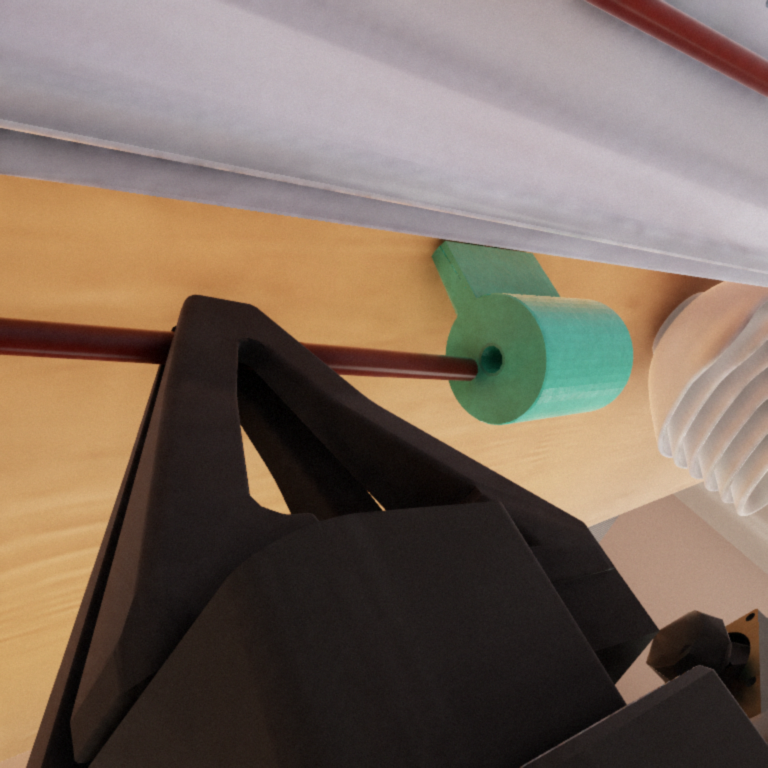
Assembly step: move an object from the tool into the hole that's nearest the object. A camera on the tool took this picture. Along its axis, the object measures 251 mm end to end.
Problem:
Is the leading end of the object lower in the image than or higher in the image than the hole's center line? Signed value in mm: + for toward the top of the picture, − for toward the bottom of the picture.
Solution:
-2.4

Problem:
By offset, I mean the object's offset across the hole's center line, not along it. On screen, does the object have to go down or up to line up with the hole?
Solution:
Up

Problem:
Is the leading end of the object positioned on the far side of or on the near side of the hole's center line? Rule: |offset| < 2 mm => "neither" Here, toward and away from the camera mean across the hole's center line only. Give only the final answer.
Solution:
far side

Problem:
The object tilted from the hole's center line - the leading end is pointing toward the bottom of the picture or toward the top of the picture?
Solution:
down

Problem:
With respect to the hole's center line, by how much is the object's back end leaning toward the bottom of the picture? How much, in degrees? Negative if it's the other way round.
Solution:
-5

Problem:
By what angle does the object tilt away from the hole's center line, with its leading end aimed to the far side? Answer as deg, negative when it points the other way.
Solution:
4

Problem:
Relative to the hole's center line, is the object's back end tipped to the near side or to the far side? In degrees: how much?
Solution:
4° to the near side
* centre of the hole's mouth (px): (491, 359)
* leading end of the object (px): (468, 369)
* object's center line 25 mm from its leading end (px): (404, 364)
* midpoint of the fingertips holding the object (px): (212, 319)
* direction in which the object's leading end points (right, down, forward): [0.73, 0.03, 0.69]
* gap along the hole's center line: 1.8 mm
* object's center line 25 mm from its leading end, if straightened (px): (400, 373)
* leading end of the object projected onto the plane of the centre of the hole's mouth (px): (473, 369)
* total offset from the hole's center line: 7.2 mm
